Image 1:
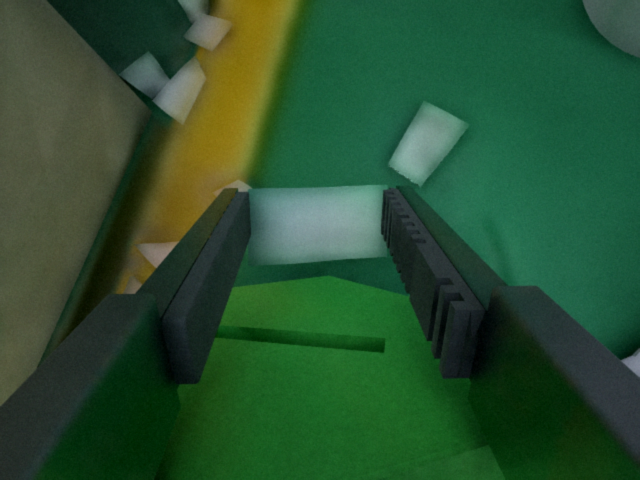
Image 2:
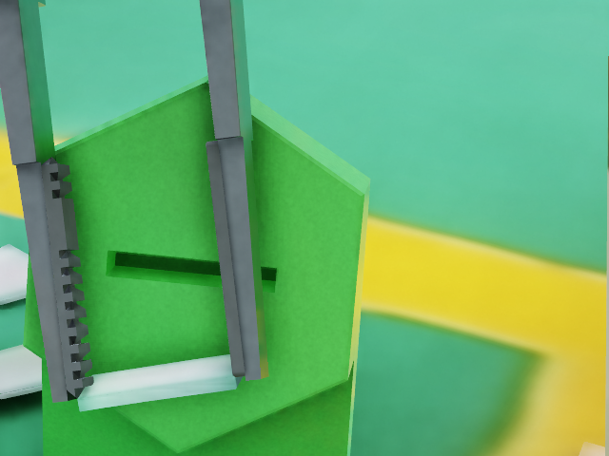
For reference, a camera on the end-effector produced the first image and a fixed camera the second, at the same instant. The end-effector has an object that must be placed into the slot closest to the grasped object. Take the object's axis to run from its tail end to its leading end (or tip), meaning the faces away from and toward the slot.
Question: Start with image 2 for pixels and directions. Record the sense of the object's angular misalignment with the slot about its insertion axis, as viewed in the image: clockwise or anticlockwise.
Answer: anticlockwise

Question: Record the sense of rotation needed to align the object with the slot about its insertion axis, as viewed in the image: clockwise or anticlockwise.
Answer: clockwise

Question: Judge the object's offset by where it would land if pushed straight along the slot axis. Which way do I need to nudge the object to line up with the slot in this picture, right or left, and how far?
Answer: Right, 3 mm

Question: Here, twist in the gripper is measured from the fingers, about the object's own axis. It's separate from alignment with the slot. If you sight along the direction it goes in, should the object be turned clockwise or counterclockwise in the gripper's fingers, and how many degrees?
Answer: Clockwise, 2 degrees

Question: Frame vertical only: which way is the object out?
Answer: Toward the bottom

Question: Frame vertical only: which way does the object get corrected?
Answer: Toward the top
